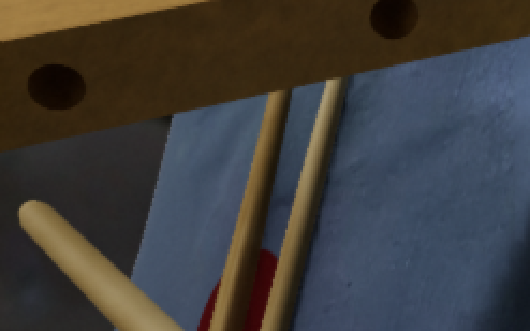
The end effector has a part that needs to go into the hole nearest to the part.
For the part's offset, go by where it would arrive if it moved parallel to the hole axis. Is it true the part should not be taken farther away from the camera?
No
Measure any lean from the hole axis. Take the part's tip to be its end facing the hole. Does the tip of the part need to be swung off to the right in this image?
Yes.
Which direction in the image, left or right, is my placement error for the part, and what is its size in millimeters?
Left, 4.8 mm
